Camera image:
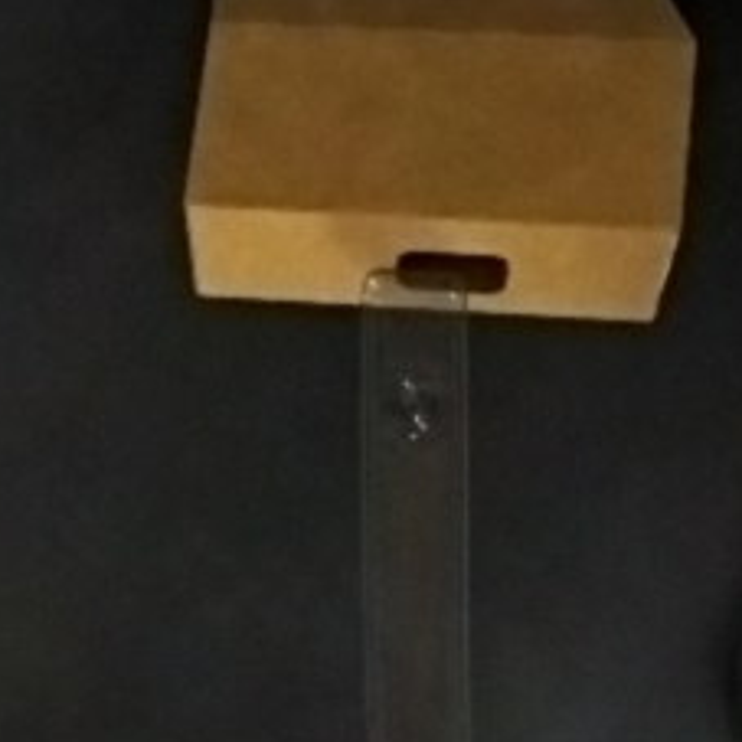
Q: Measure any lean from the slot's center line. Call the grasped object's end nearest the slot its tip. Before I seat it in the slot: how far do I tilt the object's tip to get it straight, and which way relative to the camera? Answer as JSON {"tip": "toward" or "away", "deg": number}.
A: {"tip": "away", "deg": 3}
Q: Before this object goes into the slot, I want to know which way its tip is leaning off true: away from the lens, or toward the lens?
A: Toward the lens
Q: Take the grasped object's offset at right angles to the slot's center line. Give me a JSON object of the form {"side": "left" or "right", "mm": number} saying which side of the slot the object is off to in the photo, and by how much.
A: {"side": "left", "mm": 5}
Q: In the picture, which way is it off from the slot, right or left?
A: left
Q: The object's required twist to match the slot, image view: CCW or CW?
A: CCW
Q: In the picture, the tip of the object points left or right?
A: left
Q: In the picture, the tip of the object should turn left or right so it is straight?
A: right
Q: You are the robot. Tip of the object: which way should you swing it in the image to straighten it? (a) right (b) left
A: a
